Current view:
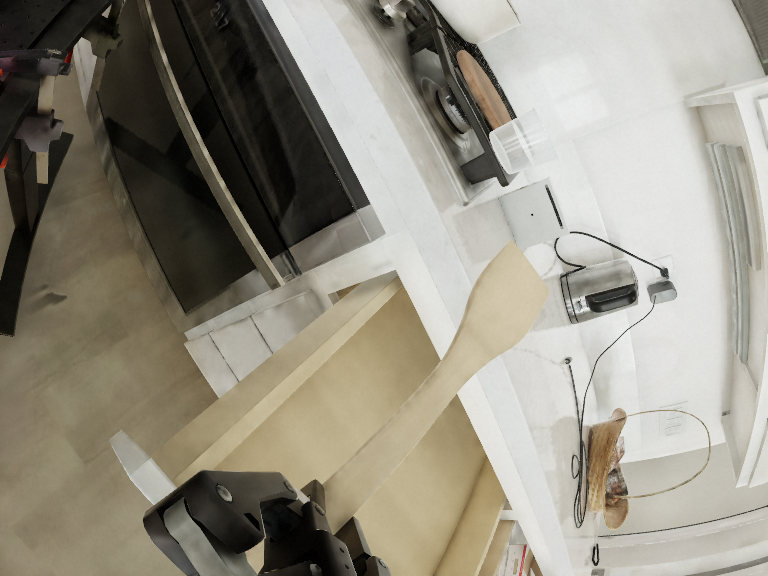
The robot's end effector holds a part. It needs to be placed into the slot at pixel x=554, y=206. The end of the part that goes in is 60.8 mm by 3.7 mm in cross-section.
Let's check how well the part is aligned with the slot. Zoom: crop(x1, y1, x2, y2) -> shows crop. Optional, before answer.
crop(290, 110, 650, 470)
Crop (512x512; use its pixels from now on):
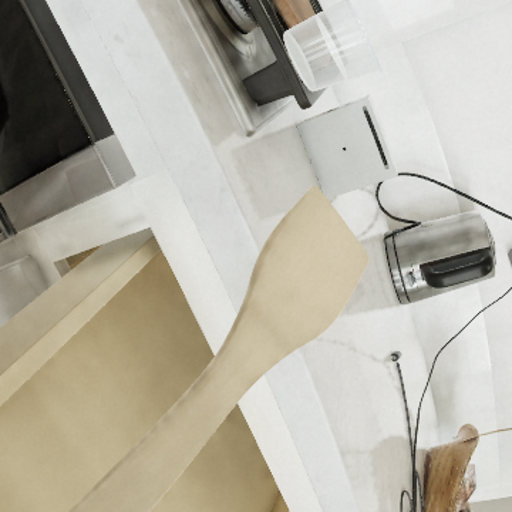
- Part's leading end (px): (343, 221)
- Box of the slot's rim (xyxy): [363, 109, 387, 165]
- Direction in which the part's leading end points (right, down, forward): [0.65, -0.56, 0.51]
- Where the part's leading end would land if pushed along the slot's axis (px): (368, 152)
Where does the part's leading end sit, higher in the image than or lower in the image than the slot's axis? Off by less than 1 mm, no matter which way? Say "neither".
Lower
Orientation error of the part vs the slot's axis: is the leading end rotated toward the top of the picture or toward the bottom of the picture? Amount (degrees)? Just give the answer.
Up, 17 degrees
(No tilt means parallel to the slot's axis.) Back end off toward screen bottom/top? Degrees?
Toward screen bottom, 17°
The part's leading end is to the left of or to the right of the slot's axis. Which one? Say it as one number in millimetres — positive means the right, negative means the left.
-6
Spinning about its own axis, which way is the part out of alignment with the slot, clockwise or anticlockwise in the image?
It's out anticlockwise.
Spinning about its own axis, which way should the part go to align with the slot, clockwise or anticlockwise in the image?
It should go clockwise.
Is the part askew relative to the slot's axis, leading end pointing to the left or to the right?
Right
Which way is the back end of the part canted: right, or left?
It's canted left.
